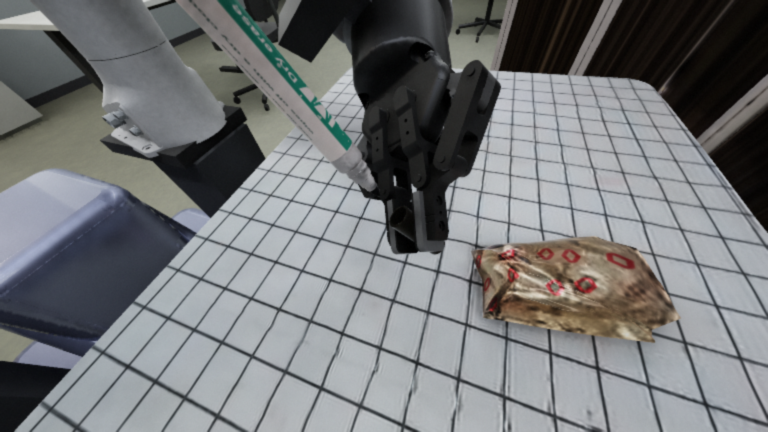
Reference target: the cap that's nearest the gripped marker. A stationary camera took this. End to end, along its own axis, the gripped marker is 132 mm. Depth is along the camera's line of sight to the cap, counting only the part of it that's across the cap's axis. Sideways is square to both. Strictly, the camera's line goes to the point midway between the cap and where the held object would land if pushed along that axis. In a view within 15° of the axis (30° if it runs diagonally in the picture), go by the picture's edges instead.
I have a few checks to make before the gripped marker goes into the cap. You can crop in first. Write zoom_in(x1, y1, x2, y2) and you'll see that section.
zoom_in(330, 120, 430, 220)
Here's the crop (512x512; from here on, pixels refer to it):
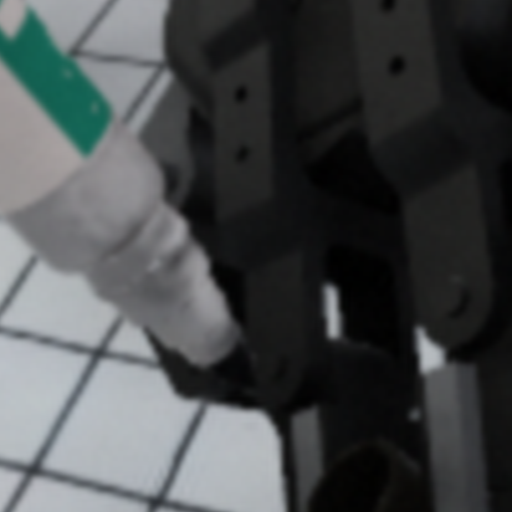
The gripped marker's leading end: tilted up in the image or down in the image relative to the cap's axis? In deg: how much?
8 degrees down
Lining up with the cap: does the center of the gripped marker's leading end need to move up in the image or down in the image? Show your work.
Leading end at [254, 388], cap at [349, 491]
Gap along the axis ≈ 18.2 mm
Pushed straight in, it lands at [355, 468]
Its miss has a component of 22.2 px up in the image
Scale that way ≈ 8.01 px/mm
Offset = 22.2 / 8.01 = 2.8 mm
Final answer: Down
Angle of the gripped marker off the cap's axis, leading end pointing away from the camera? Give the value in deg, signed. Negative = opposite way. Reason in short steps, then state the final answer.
If it were straight, the gripped marker would be seen about 62° from end-on
It's seen about 57° from end-on
Its rear end leans 62 - 57 = 5° towards the camera, so its leading end points away from the camera
Final answer: 5
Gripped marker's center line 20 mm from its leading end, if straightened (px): [127, 287]
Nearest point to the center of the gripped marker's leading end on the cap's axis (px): [247, 412]
